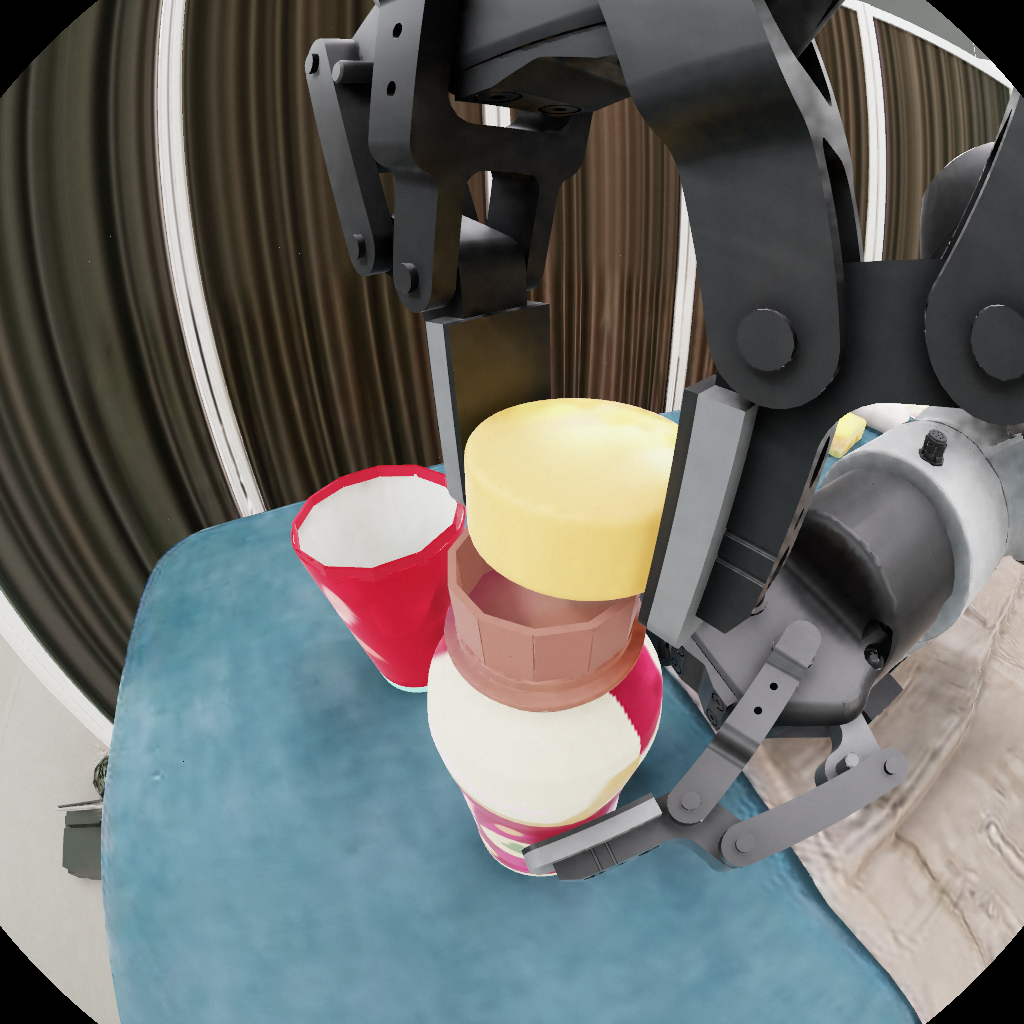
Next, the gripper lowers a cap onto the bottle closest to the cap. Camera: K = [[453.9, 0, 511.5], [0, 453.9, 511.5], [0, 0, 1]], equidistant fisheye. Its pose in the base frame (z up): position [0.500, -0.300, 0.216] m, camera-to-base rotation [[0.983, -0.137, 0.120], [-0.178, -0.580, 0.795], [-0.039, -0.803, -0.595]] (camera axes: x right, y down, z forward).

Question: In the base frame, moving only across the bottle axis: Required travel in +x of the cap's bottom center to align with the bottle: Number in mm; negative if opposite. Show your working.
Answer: Move right ≈ -5.3 mm, along [0.96, -0.29, 0.00]
Move away from the camera ≈ -5.4 mm, along [0.29, 0.96, 0.00]
x: -5.3 × 0.96 + -5.4 × 0.29 = -6.7 mm
So: -6.7
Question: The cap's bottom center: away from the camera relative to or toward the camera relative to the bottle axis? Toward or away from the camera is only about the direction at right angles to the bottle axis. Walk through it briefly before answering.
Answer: Bottom at [578, 525], bottle at [546, 555]
Gap along the axis ≈ 2.3 mm
Pushed straight on, it lands at [577, 536]
Its miss has a component of 20.9 px away from the camera
Scale that way ≈ 3.85 px/mm
Offset = 20.9 / 3.85 = 5.4 mm
So: away
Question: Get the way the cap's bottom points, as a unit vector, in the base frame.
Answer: [-0.04, -0.02, -1.00]
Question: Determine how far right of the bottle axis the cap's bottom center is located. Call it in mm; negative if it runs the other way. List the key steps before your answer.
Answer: Bottom at [578, 525], bottle at [546, 555]
Gap along the axis ≈ 2.3 mm
Pushed straight on, it lands at [577, 536]
Its miss has a component of 30.9 px right
Scale that way ≈ 5.88 px/mm
Offset = 30.9 / 5.88 = 5.3 mm
So: 5.3
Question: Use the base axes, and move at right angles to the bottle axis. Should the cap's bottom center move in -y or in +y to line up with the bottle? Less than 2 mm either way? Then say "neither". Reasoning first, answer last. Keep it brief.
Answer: Move right ≈ -5.3 mm, along [0.96, -0.29, 0.00]
Move away from the camera ≈ -5.4 mm, along [0.29, 0.96, 0.00]
y: -5.3 × -0.29 + -5.4 × 0.96 = -3.6 mm
So: -y
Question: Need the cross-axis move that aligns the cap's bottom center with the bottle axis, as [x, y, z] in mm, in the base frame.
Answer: [-6.6, -3.7, 0.0]
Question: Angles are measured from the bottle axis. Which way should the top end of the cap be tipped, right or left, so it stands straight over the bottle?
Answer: It should be tipped left.
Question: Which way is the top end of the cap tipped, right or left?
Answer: It's tipped right.
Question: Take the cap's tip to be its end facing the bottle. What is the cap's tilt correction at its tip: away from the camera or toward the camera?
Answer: The tip needs 2° away from the camera.
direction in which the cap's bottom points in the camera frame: [0.00, 0.82, 0.57]
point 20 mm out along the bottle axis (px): [546, 448]
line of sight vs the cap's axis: 54°
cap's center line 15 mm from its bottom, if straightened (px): [582, 448]
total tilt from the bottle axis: 3°
